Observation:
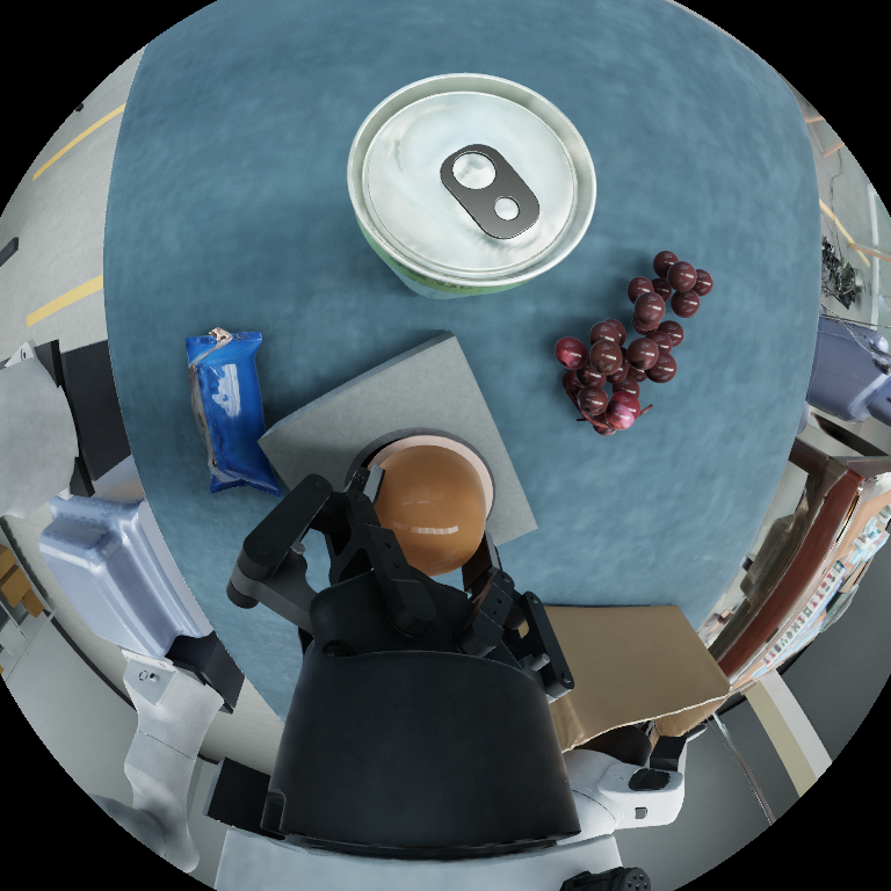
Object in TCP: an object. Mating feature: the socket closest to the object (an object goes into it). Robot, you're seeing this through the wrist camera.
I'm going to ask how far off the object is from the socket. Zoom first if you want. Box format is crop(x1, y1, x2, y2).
crop(290, 290, 600, 600)
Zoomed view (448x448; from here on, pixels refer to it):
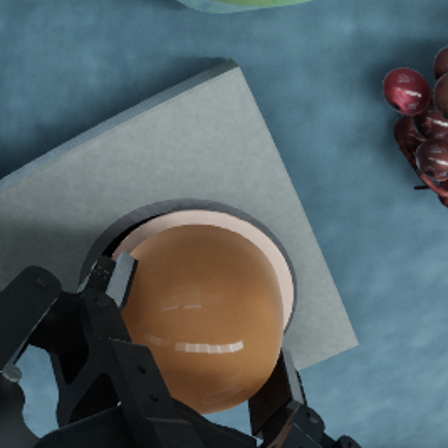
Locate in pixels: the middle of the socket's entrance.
[187, 302]
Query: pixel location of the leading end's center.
[197, 299]
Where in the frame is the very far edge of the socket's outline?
[189, 376]
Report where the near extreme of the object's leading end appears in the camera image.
[197, 209]
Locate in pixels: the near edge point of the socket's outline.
[186, 210]
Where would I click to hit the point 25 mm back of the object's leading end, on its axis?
[197, 331]
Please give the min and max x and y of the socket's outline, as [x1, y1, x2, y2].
[90, 210, 284, 376]
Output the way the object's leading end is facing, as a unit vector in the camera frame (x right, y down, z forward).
[-0.04, -0.36, 0.93]
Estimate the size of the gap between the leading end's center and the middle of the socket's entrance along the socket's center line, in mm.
4.2
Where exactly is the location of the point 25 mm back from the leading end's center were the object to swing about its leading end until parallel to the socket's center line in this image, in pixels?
[198, 334]
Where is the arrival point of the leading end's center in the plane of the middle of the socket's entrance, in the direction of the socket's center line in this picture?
[197, 294]
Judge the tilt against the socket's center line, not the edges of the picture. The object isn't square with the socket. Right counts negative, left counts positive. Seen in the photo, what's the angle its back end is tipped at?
1.5°
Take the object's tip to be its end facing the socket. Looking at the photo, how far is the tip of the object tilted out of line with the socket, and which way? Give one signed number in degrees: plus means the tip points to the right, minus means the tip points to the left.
1.5°
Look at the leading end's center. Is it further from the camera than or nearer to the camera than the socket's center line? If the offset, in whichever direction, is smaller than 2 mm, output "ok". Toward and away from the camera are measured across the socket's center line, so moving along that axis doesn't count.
Nearer
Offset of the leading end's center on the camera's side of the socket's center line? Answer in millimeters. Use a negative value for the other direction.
4.0
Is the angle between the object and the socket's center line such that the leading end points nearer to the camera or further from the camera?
Further
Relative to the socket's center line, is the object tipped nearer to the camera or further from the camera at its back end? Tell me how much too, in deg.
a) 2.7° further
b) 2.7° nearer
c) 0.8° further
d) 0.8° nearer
b
